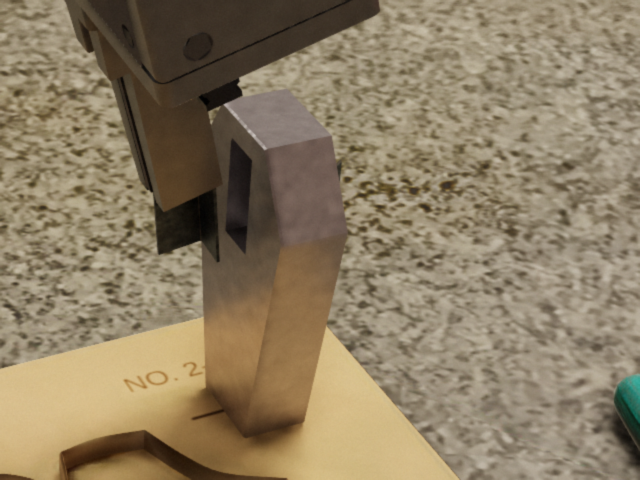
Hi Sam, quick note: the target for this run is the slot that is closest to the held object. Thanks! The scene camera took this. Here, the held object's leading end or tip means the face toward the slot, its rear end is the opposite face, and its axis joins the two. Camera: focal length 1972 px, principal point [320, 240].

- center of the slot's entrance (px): [238, 196]
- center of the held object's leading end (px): [209, 210]
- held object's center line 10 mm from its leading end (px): [170, 224]
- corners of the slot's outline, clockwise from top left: [231, 136], [252, 160], [245, 255], [225, 230]
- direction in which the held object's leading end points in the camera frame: [0.89, -0.32, 0.34]
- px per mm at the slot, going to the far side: 1.7
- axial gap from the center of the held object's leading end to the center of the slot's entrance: 7.5 mm
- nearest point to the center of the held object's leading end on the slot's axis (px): [209, 202]
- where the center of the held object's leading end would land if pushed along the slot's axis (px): [238, 204]
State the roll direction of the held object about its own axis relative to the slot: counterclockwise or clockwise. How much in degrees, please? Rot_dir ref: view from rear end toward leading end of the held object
6 degrees clockwise
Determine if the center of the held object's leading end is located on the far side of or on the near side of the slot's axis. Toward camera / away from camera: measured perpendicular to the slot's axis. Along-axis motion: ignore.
far side
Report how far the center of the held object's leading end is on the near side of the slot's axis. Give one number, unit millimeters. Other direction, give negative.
-1.3
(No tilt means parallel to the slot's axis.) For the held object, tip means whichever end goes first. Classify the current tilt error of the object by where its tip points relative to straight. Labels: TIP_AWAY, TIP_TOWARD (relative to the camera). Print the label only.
TIP_TOWARD
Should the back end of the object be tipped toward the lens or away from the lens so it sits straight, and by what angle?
Toward the lens, 5°
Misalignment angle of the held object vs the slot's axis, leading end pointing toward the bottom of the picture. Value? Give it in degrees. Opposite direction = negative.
-6
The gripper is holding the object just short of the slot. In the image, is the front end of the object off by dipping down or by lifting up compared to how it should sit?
up
